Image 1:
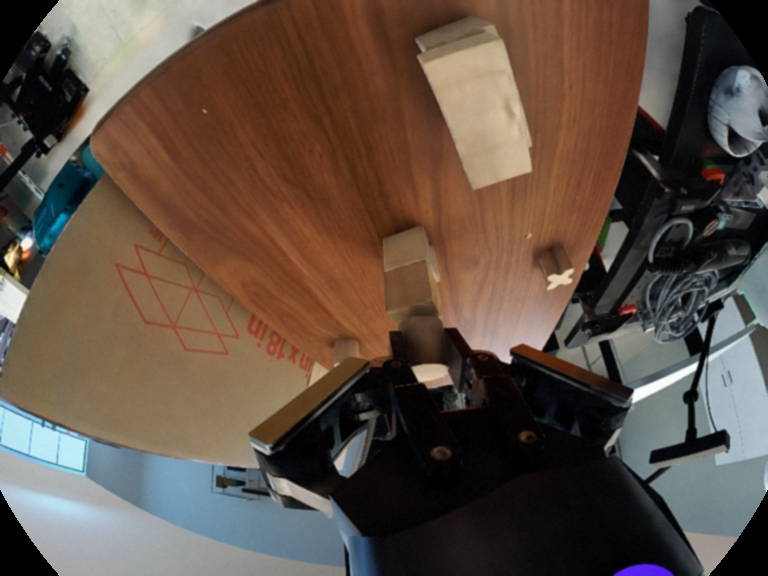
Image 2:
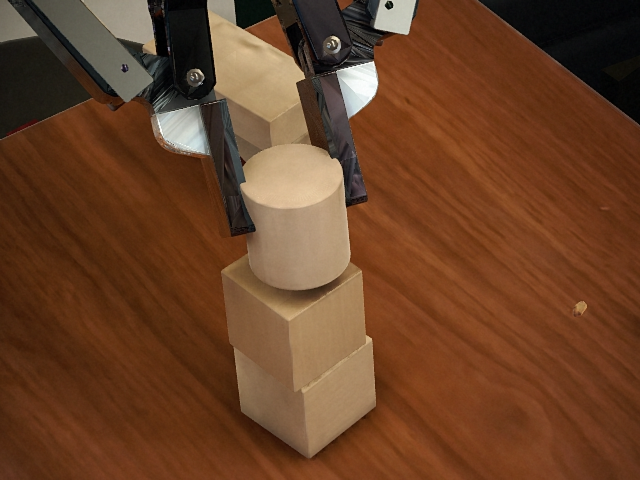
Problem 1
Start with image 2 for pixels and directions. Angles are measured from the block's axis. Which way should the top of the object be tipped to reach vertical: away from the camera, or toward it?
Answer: toward
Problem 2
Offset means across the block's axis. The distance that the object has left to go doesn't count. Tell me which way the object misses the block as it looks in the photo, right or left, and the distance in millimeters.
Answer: Right, 2.7 millimeters
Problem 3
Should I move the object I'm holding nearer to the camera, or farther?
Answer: I should move it farther.
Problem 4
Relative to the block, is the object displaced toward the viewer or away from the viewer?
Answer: Toward the viewer
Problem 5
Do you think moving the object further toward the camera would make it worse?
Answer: Yes
